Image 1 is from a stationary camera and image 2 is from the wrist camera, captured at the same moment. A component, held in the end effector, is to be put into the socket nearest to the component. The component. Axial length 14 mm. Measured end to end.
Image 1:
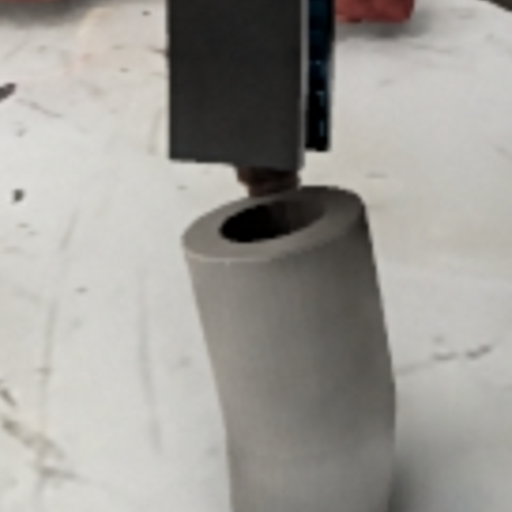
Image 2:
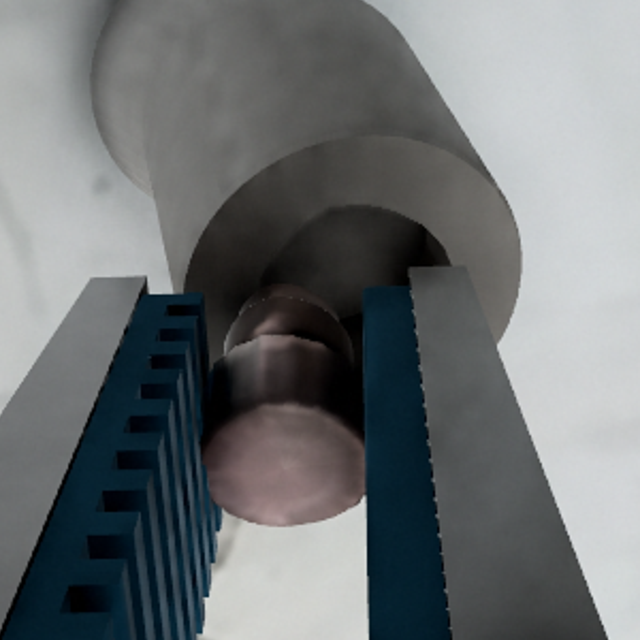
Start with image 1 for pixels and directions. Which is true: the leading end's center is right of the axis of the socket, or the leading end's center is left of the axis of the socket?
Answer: Right
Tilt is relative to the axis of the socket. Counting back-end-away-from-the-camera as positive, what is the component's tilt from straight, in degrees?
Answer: 13 degrees
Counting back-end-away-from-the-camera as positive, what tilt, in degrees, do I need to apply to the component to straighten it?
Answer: -13 degrees
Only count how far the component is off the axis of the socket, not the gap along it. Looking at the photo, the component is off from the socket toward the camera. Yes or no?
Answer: No
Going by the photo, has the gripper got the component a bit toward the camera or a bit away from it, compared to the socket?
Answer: A bit away from the camera, 5.0 mm.
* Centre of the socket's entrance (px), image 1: x=272, y=219
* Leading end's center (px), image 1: x=275, y=191
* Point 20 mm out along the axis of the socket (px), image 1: x=236, y=69
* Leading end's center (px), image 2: x=287, y=324
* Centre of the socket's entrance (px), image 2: x=354, y=297
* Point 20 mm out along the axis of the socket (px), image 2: x=426, y=475
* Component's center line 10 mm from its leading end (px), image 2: x=283, y=425
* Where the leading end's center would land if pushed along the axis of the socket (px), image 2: x=283, y=309
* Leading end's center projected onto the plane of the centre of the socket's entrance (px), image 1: x=278, y=205
